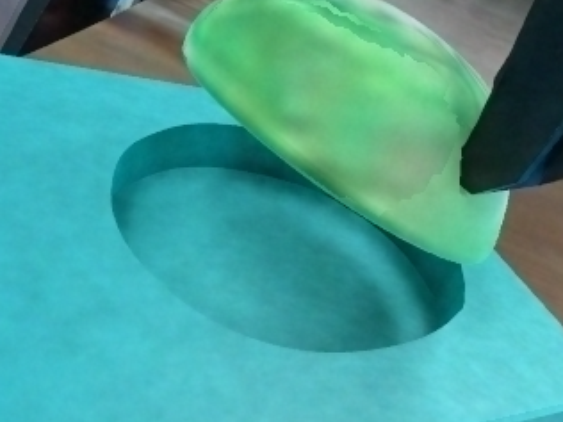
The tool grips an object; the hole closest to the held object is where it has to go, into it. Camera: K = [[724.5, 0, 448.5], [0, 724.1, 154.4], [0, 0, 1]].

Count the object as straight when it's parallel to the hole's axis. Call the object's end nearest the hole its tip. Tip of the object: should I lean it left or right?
Right.
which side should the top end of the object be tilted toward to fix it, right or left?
left
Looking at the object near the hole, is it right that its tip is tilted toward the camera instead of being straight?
Yes
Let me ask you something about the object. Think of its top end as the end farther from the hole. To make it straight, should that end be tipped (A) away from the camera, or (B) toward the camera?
B
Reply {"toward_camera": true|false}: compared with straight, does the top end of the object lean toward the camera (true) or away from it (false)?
{"toward_camera": false}
